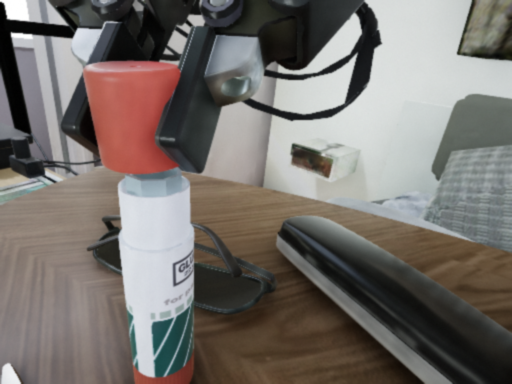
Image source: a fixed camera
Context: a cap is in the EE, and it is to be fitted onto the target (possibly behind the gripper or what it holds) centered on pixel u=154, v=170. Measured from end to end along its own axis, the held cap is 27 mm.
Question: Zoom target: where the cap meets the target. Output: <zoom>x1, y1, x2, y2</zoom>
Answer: <zoom>60, 30, 240, 210</zoom>
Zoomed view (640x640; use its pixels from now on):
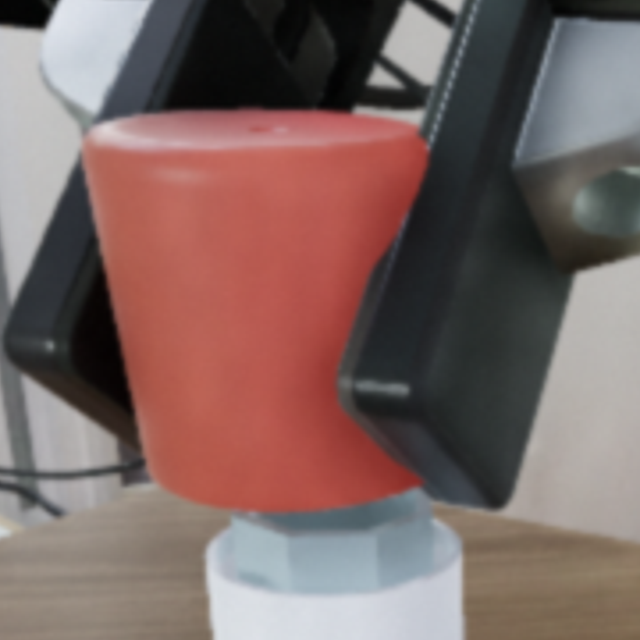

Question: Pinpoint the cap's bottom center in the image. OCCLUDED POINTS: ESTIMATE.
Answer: (312, 449)

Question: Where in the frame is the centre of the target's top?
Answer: (335, 501)

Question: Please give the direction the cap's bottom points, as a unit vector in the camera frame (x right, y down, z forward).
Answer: [-0.04, 0.88, 0.48]

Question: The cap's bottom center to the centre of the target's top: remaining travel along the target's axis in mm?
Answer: 6 mm

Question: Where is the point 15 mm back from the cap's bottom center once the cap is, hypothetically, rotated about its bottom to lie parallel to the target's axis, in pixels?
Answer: (301, 275)

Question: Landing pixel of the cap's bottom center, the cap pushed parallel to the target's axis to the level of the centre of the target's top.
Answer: (316, 518)

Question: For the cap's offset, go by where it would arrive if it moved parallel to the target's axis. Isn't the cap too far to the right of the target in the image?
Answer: No

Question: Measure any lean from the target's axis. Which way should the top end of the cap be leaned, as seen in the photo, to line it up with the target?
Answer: Right

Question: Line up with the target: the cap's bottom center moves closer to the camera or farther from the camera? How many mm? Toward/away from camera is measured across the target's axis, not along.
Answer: 4 mm farther

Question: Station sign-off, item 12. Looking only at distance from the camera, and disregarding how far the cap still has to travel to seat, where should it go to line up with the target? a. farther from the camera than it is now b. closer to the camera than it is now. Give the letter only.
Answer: a

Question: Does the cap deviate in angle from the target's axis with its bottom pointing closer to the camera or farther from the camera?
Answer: Farther

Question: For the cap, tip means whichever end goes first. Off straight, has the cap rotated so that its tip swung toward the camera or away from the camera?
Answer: Away from the camera

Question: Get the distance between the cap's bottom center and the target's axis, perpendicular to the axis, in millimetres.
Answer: 5
